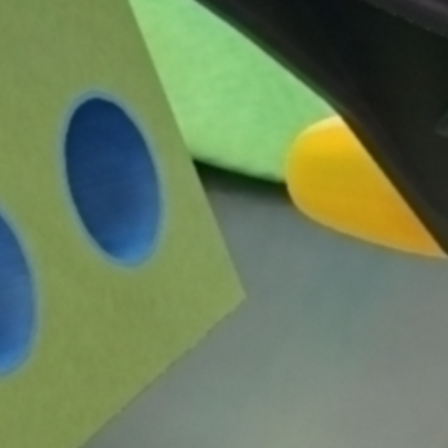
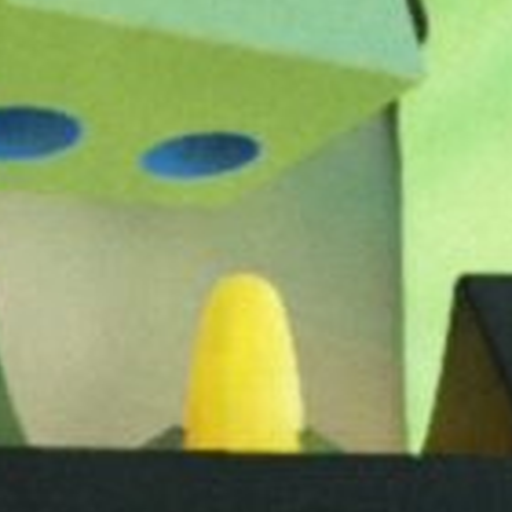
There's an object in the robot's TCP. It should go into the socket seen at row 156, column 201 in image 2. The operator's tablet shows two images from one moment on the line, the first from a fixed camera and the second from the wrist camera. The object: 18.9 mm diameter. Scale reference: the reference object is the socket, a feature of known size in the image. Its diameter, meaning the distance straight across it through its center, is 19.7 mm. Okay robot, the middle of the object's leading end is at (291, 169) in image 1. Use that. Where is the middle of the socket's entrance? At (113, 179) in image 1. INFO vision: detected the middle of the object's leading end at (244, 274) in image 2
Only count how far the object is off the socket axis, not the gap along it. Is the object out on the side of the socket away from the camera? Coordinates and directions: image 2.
Yes
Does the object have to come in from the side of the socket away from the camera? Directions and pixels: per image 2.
Yes
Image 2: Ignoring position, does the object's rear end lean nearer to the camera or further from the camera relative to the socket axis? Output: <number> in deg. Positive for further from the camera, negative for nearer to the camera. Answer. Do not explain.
14
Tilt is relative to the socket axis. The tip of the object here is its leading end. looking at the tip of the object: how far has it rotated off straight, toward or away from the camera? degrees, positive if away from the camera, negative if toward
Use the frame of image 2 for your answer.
-14°
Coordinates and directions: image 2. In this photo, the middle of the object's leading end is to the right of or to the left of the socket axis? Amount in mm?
4.7 mm right
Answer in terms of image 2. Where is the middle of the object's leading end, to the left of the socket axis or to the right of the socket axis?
Right
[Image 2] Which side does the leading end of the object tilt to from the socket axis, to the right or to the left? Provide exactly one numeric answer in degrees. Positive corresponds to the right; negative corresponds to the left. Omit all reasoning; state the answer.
9
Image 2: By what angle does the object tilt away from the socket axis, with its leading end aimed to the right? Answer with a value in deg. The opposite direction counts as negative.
9
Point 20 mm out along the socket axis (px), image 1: (255, 142)
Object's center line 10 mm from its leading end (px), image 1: (368, 173)
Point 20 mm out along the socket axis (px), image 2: (216, 278)
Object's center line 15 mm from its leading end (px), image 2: (243, 373)
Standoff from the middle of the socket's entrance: 17.3 mm
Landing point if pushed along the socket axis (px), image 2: (230, 175)
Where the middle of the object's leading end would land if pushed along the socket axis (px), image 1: (170, 199)
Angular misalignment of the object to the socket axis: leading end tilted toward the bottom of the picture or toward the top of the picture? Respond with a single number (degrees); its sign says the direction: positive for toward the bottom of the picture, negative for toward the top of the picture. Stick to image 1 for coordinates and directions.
-16
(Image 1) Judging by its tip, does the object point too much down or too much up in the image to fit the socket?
up
